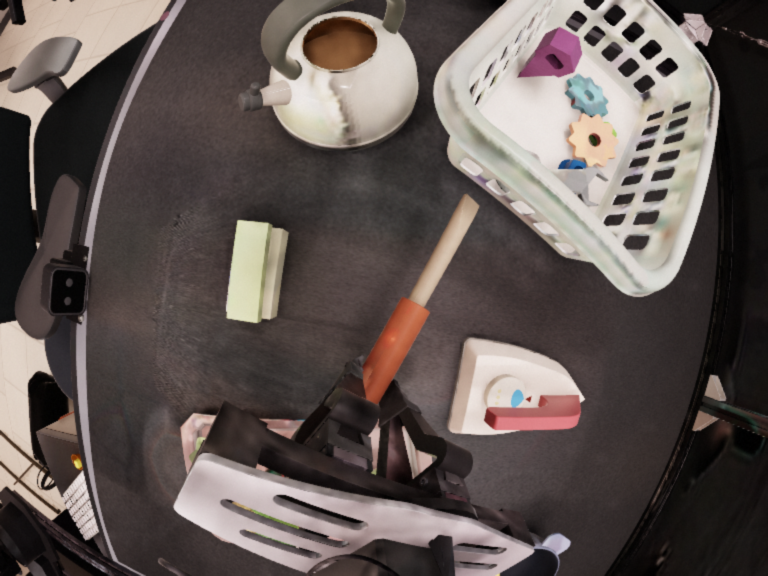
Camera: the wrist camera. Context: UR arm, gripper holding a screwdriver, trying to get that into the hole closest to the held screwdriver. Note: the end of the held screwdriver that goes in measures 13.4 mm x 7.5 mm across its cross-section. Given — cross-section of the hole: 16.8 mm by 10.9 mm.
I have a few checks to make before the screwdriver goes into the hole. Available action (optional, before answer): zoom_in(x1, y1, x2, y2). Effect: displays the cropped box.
zoom_in(300, 0, 640, 340)
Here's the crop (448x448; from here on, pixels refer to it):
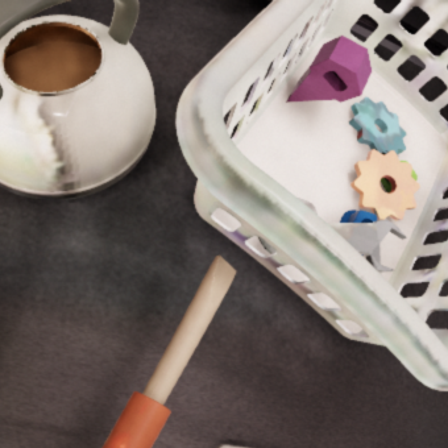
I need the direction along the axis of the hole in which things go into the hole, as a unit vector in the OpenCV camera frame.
[0.52, -0.85, 0.00]
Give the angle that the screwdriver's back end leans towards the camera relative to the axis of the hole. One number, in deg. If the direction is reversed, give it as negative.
5
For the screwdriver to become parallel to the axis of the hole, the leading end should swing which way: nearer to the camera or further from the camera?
nearer
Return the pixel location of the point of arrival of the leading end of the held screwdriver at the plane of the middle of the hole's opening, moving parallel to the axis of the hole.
(331, 74)
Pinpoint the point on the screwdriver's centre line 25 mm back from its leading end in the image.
(204, 304)
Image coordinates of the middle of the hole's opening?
(335, 81)
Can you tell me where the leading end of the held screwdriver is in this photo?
(226, 263)
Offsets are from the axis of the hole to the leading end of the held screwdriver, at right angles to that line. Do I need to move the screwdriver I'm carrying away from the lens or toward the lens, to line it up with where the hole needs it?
I need to move it away from the lens.
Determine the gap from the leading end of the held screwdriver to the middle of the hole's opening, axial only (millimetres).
157
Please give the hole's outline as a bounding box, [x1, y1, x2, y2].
[323, 71, 347, 91]
